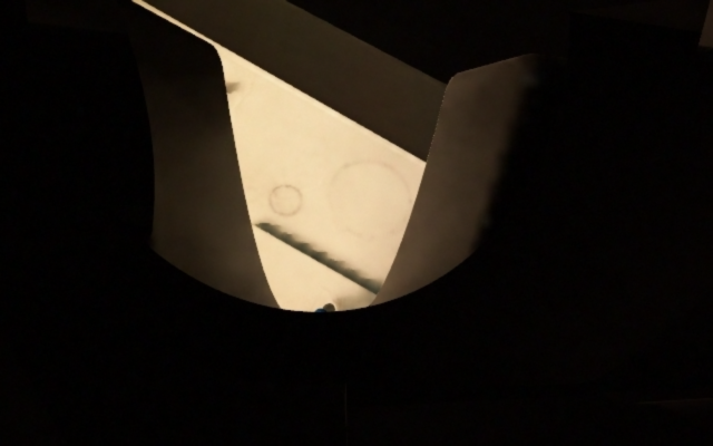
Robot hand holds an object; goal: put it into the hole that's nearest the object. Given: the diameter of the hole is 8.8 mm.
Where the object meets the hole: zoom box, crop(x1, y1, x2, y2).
crop(270, 260, 390, 380)
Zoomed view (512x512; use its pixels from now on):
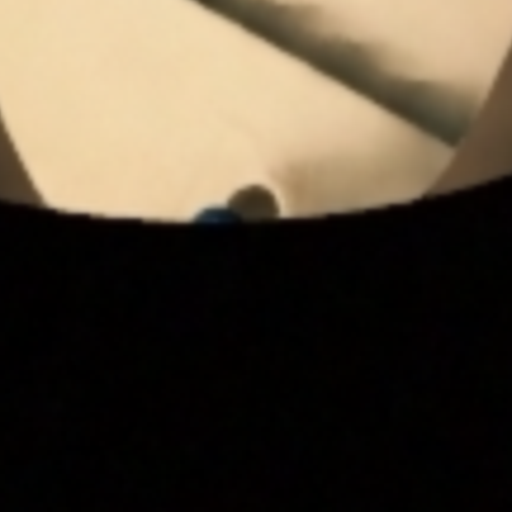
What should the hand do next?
Swing the object's rear end 14.1° toward the top of the picture, pivoting on its leading end. Shift the object 6 mm right and 1 mm toward the top of the picture. Then guide it straight in.
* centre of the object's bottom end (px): [216, 235]
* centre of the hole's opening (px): [254, 218]
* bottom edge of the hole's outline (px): [253, 251]
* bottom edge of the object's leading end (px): [214, 267]
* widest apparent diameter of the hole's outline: 67 px
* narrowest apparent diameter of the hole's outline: 62 px
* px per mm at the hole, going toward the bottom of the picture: 7.4
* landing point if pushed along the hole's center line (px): [214, 225]
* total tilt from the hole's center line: 14.2°
